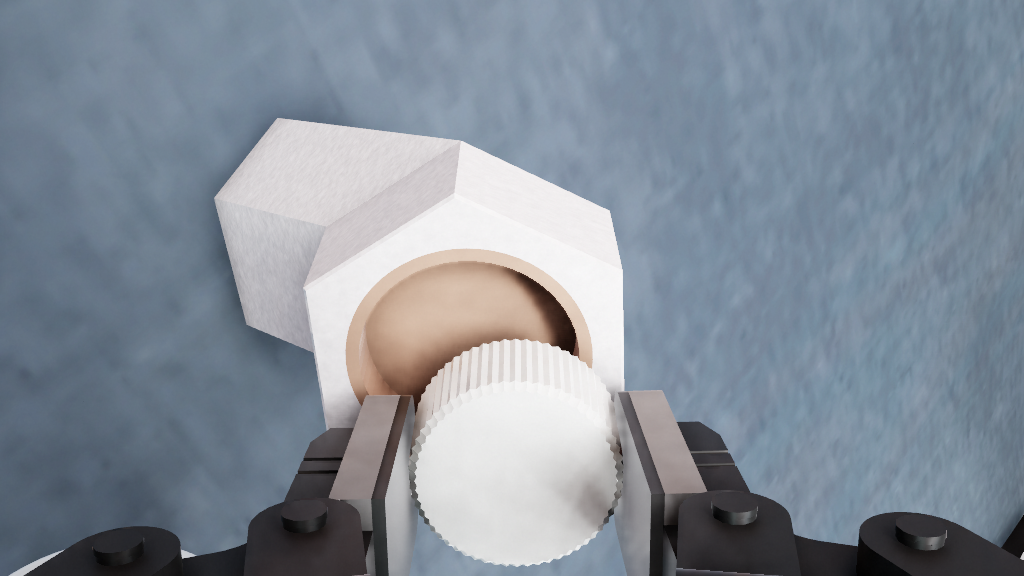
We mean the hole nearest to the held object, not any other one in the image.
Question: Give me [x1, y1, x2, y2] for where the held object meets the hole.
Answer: [240, 106, 710, 576]
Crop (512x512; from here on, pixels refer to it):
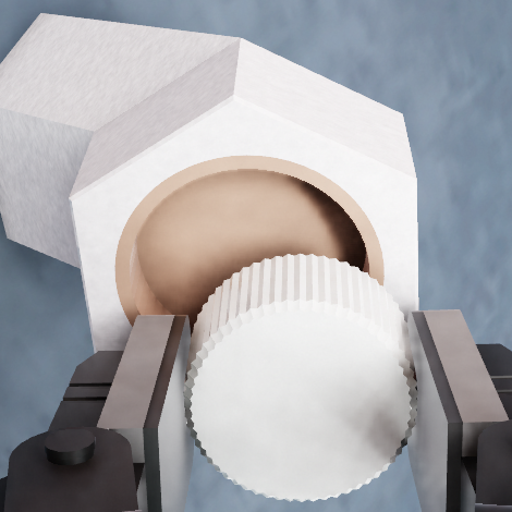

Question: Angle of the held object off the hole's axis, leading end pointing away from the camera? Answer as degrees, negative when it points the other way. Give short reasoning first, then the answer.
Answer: If it were straight, the held object would be seen about 34° from end-on
It's seen about 30° from end-on
Its tail end leans 34 - 30 = 4° nearer to the camera, so its leading end points further from the camera
Answer: 4

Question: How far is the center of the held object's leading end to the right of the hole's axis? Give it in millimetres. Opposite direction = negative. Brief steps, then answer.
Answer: Leading end at [300, 353], hole at [249, 277]
Gap along the axis ≈ 2.3 mm
Pushed straight in, it lands at [300, 344]
Its miss has a component of 52.8 px to the right
Scale that way ≈ 7.18 px/mm
Offset = 52.8 / 7.18 = 7.4 mm
Answer: 7.4

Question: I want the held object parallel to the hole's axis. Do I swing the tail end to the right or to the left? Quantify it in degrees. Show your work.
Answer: Leading end at [300, 353]
10 mm back along its center line: [300, 392]
If it were straight, that would be at [301, 397]
The difference has a component of 0.7 px to the left
At about 7.58 px/mm, that's 0.7 / 7.58 = 0.1 mm
Its tail end leans asin(0.1 / 10) = 1° that way, so its leading end points to the right
Answer: 1° right

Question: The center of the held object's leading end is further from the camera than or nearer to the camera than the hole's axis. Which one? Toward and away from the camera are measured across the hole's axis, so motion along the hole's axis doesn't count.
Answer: Further

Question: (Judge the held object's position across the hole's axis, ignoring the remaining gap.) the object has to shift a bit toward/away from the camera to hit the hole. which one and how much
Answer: toward, 10.8 mm
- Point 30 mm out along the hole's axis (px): [240, 411]
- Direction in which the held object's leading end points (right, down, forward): [0.00, -0.38, 0.93]
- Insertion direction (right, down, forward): [0.00, -0.45, 0.89]
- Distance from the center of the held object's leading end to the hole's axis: 13.1 mm
